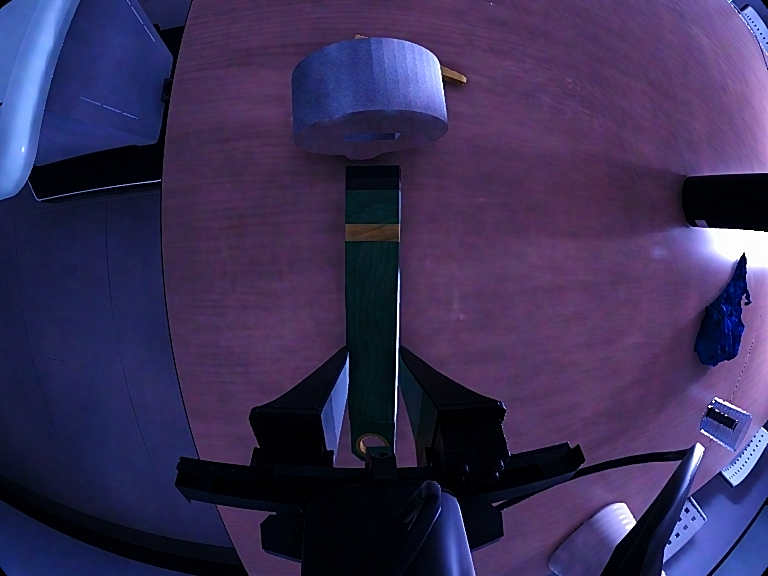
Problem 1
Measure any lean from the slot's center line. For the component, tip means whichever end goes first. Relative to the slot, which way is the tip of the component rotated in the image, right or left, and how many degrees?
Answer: Right, 6 degrees
